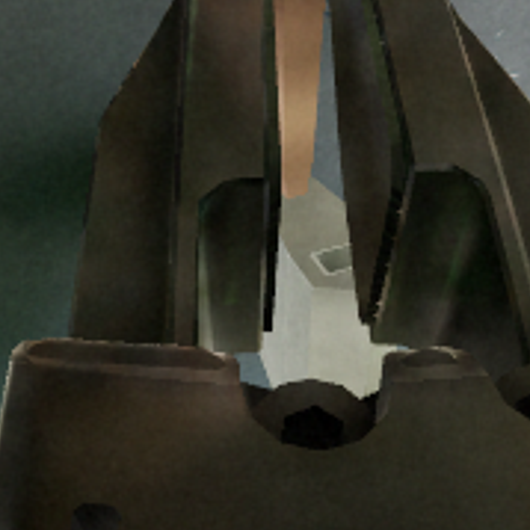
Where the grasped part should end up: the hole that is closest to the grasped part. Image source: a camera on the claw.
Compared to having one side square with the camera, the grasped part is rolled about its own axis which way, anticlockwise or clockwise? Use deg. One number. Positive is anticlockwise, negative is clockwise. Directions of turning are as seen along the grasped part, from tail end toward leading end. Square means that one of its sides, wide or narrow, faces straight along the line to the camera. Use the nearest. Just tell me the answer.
31.9
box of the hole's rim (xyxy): [314, 240, 380, 273]
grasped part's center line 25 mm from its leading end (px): x=297, y=47
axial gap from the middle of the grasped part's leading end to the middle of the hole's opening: 9.2 mm
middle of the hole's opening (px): x=347, y=256

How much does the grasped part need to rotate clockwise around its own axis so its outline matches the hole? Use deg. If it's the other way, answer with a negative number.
6.9
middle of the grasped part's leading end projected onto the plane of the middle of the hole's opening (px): x=291, y=239

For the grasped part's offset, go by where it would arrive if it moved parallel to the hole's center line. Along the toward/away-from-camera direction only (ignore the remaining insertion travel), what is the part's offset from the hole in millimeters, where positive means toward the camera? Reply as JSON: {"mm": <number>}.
{"mm": -4.1}
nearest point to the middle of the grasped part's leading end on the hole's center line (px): x=350, y=209
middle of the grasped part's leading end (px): x=293, y=193
